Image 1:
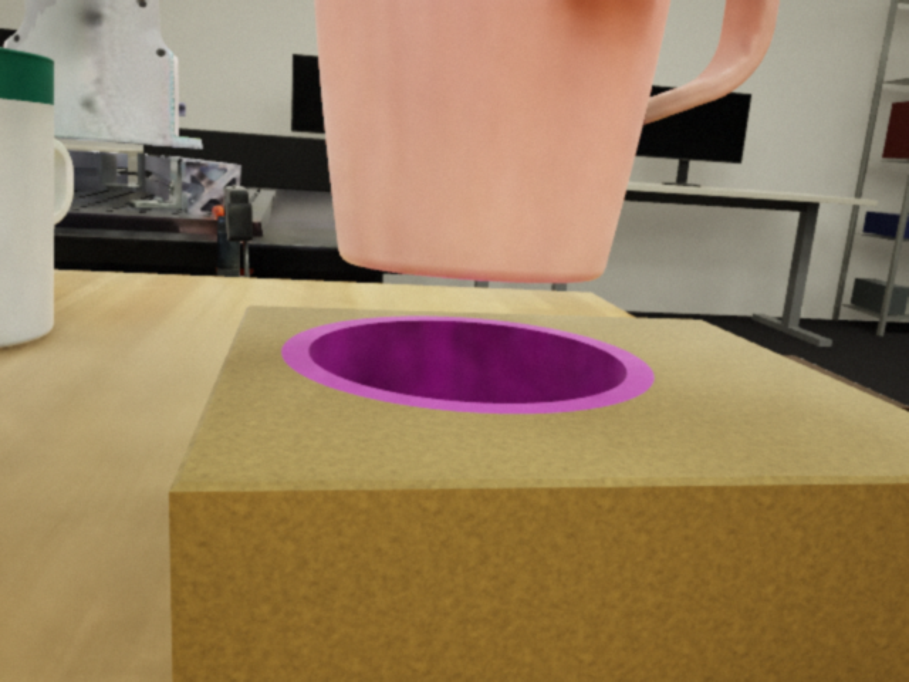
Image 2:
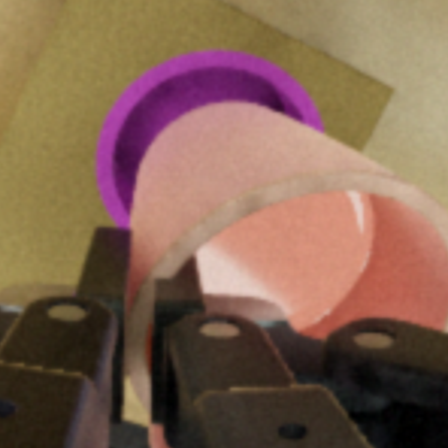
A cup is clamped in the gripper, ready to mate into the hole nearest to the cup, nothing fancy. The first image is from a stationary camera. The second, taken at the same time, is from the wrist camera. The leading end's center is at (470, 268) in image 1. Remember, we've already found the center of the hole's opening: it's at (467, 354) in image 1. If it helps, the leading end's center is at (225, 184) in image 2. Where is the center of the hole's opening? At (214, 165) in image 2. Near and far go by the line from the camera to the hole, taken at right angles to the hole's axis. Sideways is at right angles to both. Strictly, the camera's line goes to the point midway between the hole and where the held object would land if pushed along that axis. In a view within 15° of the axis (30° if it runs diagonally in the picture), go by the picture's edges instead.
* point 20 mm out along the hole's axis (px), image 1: (475, 246)
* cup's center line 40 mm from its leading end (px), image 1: (487, 36)
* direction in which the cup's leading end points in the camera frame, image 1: [-0.07, 0.98, 0.17]
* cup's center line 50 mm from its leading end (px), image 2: (283, 288)
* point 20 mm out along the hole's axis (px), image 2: (226, 192)
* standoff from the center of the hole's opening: 15.8 mm
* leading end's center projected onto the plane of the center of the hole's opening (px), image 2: (215, 163)
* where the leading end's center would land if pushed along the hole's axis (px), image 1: (464, 353)

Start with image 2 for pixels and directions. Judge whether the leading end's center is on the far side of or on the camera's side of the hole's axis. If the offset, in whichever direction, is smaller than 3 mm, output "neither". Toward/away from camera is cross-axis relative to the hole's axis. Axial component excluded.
neither

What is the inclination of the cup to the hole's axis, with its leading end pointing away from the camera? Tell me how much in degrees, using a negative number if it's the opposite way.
-3

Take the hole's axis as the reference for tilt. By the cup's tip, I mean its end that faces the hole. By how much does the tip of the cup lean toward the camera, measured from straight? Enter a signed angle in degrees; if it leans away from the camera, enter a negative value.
3°
